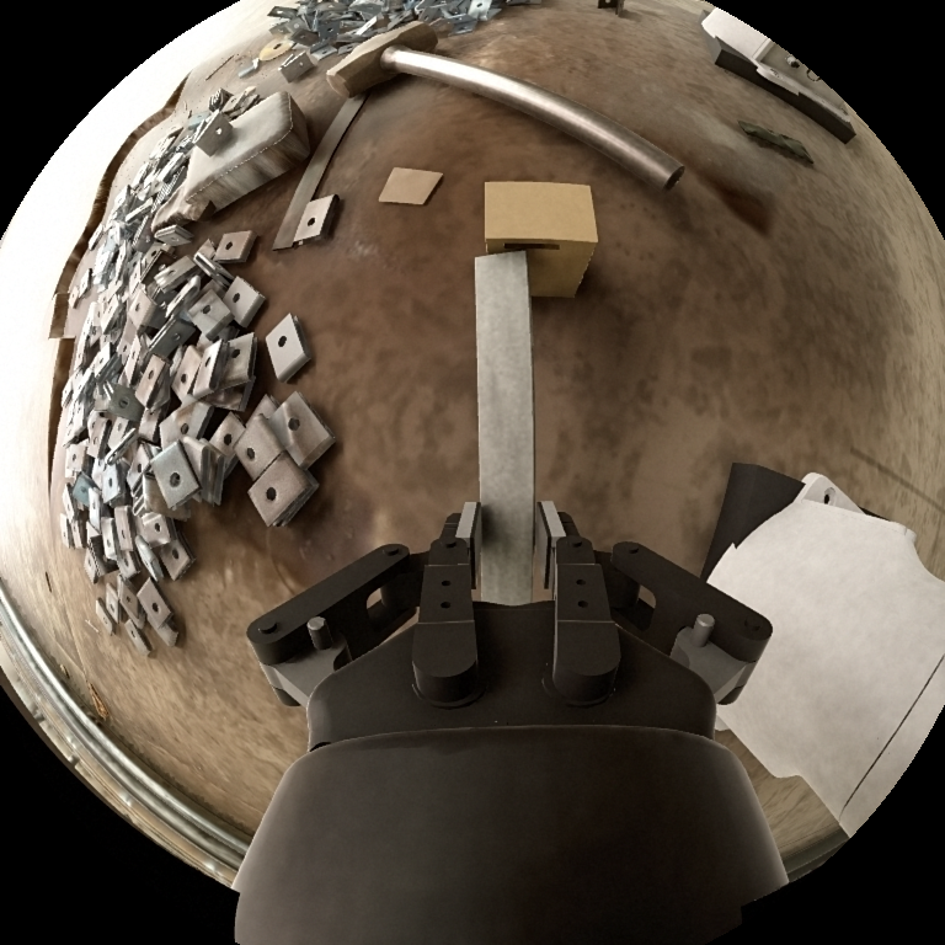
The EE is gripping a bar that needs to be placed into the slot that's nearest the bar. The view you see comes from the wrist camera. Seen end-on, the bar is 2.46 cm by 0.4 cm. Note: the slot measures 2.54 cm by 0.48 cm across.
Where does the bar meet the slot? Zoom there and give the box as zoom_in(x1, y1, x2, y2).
zoom_in(410, 190, 650, 430)
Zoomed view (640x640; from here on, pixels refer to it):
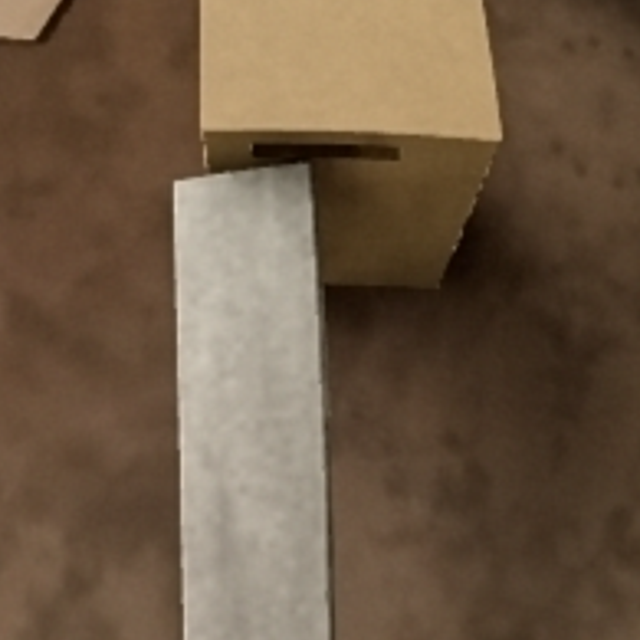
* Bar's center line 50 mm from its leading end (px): (254,448)
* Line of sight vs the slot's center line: 58.3 deg

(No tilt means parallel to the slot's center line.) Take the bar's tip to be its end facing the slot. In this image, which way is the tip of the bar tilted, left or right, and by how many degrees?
Left, 1.5 degrees

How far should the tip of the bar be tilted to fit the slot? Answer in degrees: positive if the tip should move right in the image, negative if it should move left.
+1.5°

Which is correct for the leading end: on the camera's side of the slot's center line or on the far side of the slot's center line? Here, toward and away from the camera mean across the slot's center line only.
Far side

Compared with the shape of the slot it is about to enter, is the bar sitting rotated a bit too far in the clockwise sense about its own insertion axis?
No
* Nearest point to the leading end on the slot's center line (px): (327,158)

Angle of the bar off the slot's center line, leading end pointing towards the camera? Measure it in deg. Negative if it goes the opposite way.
+3.3

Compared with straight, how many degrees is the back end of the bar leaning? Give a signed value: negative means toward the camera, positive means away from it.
+3.3°
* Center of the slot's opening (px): (327,151)
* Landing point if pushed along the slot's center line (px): (243,166)
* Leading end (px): (243,174)
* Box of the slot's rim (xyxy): [250, 143, 404, 161]
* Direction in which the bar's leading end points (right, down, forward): [-0.02, -0.99, -0.12]
